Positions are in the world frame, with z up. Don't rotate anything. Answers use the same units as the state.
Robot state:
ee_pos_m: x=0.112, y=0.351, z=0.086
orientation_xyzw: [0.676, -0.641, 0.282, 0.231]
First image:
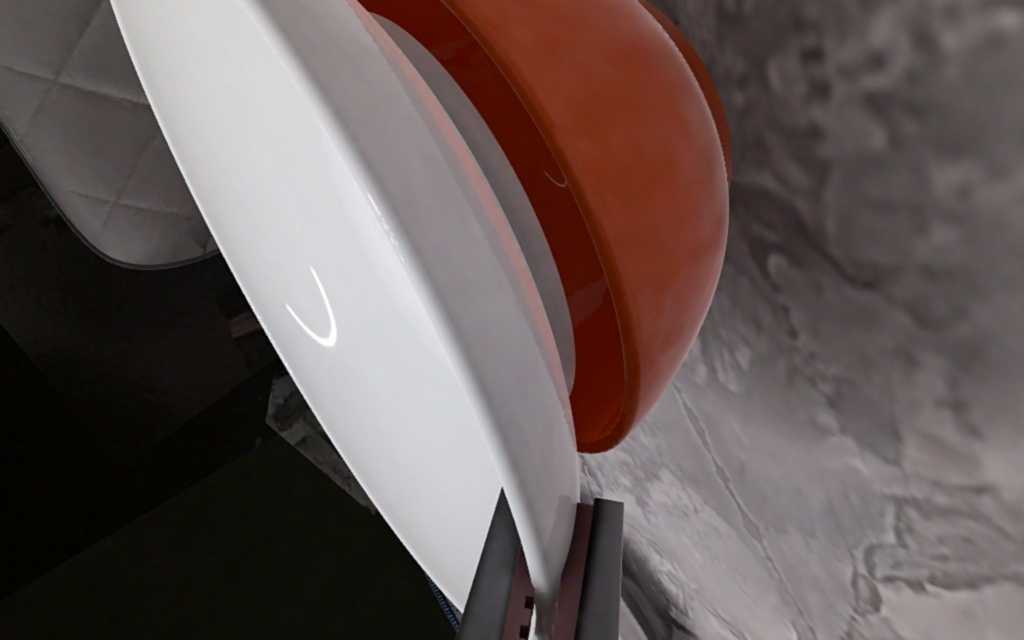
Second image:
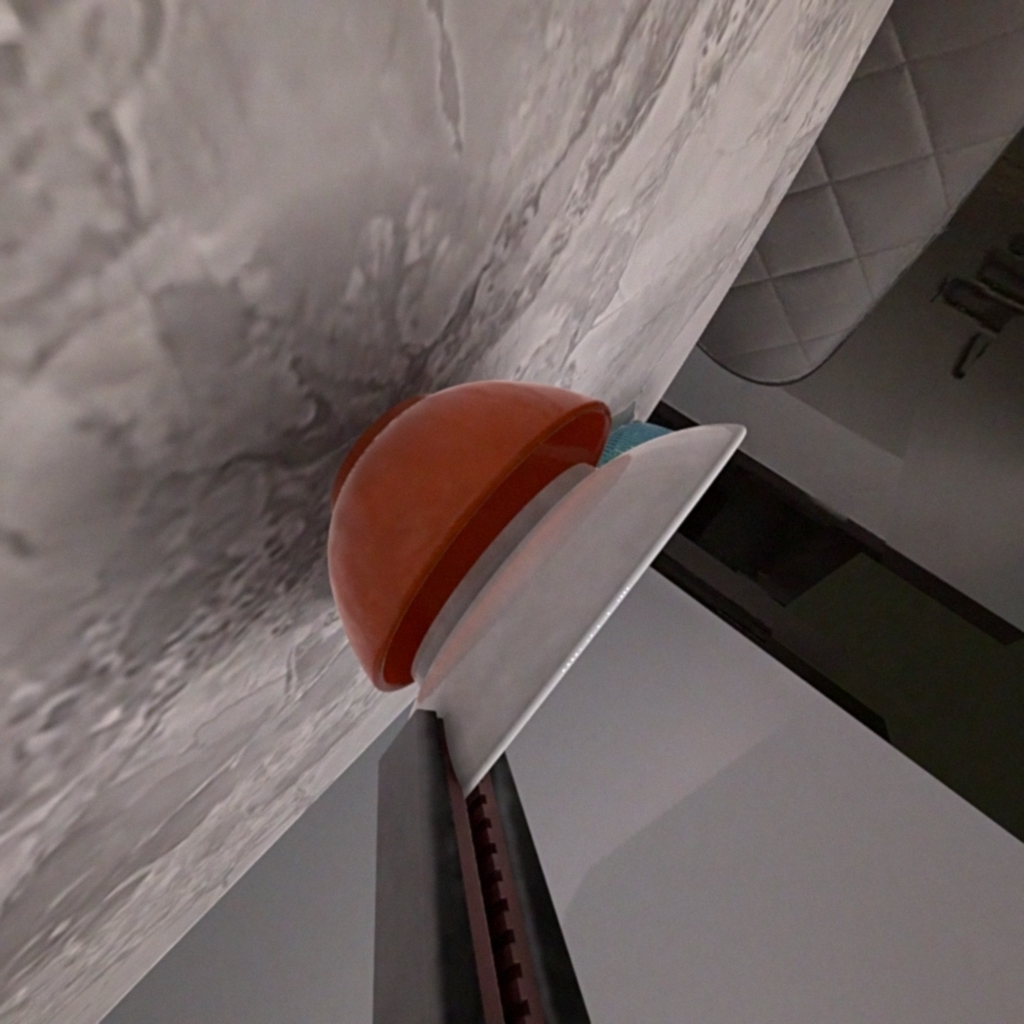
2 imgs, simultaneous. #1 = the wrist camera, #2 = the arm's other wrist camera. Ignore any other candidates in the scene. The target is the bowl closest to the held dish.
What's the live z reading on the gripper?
0.086 m
